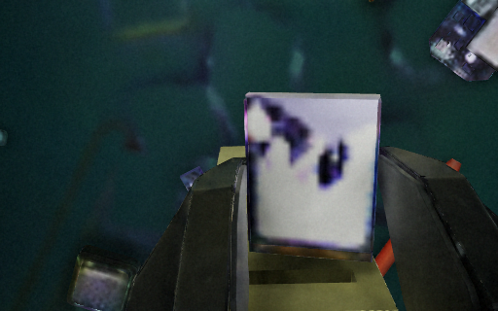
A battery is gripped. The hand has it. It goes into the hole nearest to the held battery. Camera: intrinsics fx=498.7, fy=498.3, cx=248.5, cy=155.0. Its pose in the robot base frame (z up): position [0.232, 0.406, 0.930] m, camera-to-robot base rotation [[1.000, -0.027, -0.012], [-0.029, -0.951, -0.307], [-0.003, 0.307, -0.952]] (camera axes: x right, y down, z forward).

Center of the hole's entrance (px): [291, 276]
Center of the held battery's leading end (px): [309, 253]
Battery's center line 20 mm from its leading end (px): [310, 169]
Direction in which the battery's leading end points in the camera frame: [0.02, 0.95, 0.30]
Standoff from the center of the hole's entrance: 0.0065 m
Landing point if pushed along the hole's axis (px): [309, 278]
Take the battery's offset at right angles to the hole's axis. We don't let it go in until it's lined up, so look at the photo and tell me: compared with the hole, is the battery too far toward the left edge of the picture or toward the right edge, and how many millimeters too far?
Toward the right edge, 4.0 mm
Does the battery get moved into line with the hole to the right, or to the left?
left
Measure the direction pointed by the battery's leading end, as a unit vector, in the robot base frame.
[0.00, -1.00, 0.01]
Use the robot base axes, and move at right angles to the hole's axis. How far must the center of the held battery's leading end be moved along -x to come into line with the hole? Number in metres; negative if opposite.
0.0039
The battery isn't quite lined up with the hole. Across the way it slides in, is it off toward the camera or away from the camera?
toward
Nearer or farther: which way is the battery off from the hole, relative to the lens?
Nearer
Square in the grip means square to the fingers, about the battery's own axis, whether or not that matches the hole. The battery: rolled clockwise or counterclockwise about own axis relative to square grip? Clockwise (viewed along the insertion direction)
Clockwise
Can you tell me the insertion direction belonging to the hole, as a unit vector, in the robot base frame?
[0.00, -1.00, 0.00]
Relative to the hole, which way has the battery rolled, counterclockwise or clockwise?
Clockwise
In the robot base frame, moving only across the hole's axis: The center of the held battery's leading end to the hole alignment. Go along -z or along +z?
-z
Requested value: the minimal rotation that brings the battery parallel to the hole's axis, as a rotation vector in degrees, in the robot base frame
[0, 0, 0]
